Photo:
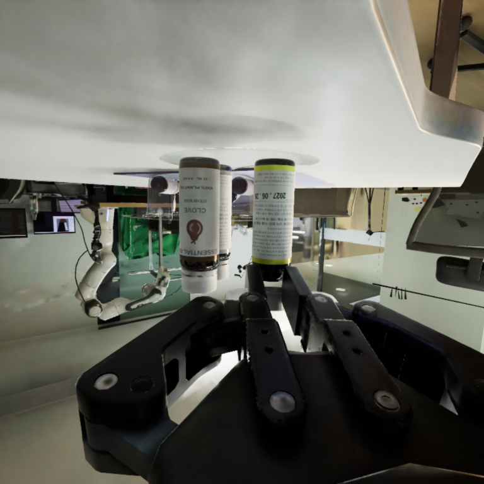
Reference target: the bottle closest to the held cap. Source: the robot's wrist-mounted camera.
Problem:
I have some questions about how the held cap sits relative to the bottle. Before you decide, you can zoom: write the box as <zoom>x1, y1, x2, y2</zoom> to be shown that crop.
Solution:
<zoom>200, 220, 300, 320</zoom>
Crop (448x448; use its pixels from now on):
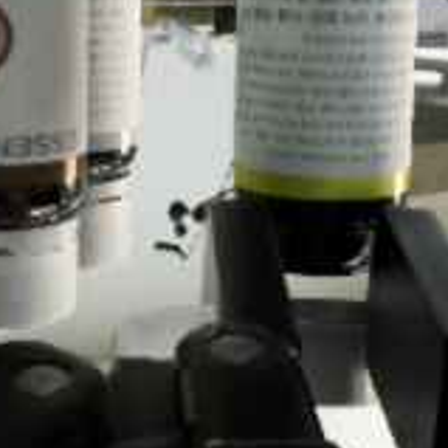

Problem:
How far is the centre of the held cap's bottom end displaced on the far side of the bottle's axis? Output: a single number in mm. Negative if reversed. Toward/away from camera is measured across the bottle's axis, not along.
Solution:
-0.4

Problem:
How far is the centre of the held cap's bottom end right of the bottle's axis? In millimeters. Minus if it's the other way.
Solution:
-1.8

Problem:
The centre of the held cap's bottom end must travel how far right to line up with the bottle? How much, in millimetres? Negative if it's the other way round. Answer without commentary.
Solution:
1.8

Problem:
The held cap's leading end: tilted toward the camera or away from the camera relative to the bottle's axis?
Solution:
Away
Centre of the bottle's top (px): (317, 261)
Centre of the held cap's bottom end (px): (302, 299)
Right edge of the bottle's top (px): (376, 263)
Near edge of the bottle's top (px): (316, 277)
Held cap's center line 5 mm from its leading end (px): (302, 336)
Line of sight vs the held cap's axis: 89.2 degrees
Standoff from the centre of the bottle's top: 5.3 mm
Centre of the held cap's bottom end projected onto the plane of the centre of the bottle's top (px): (304, 261)
